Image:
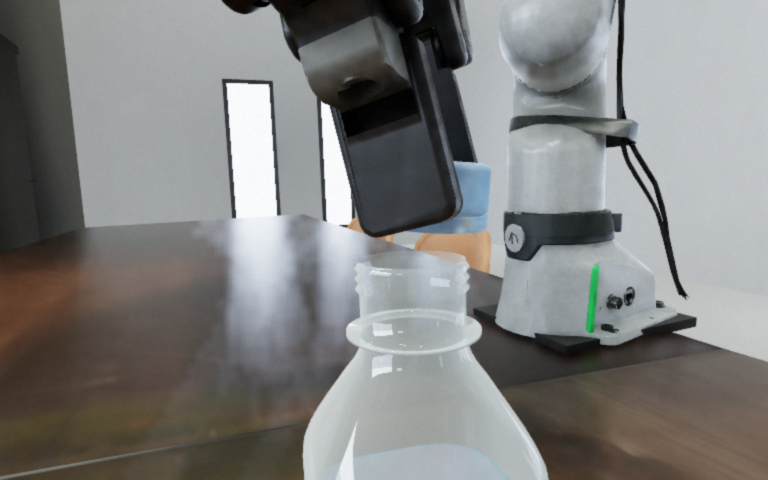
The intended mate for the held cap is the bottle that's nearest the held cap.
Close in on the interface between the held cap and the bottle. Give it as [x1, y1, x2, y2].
[280, 100, 530, 350]
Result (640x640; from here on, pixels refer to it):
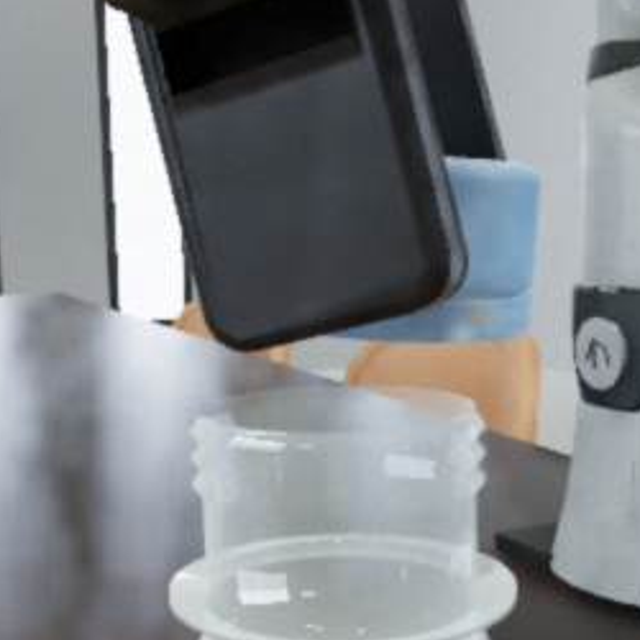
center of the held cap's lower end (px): (366, 318)
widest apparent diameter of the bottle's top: 293 px
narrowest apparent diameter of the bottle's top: 51 px
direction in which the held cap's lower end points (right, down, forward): [-0.06, 0.99, 0.16]
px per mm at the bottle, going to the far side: 1.9
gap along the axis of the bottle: 7.9 mm
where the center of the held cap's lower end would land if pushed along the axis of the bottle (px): (368, 399)
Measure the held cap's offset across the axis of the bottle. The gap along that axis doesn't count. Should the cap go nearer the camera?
Yes
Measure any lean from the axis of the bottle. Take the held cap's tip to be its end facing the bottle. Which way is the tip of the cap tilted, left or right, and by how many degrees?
Left, 6 degrees
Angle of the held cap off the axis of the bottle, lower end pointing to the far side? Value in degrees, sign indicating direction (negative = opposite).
2
